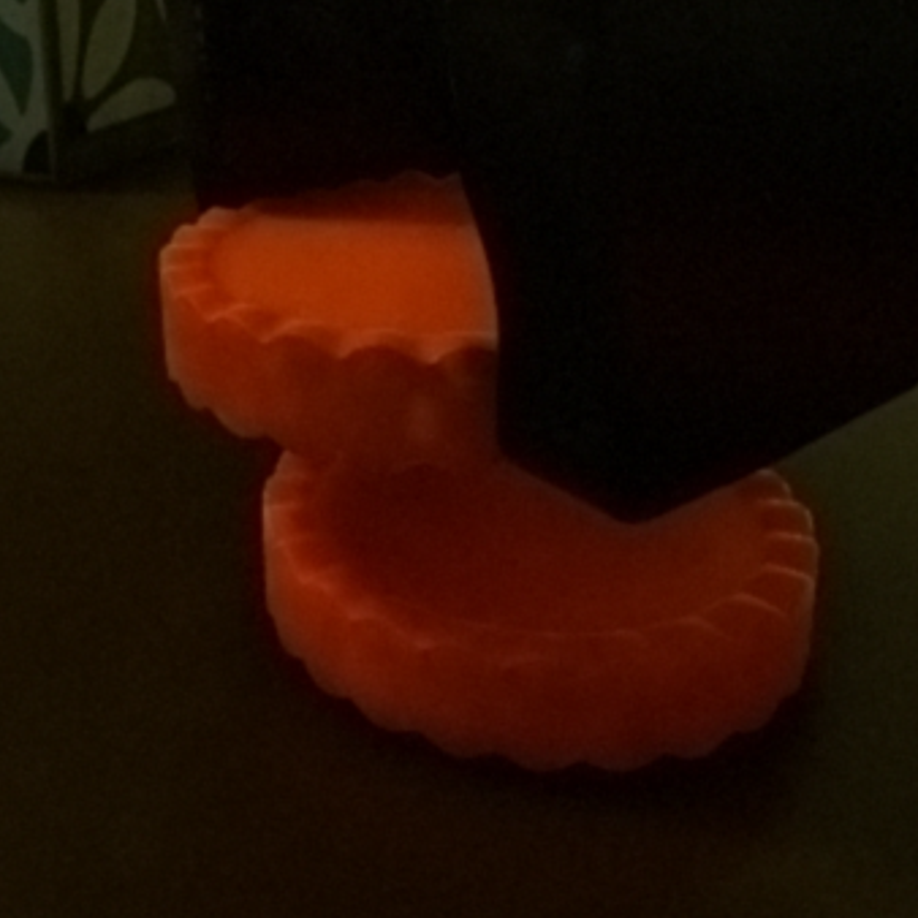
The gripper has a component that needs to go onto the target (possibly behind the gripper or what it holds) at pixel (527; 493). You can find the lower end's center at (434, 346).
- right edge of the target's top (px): (813, 511)
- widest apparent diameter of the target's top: 558 px
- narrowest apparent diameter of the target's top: 267 px
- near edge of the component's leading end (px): (420, 479)

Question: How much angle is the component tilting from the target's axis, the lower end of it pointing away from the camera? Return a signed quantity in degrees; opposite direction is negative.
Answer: 1

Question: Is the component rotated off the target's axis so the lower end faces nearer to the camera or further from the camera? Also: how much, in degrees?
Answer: 1° further
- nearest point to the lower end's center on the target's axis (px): (530, 350)
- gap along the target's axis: 9 mm
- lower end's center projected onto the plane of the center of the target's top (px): (434, 487)
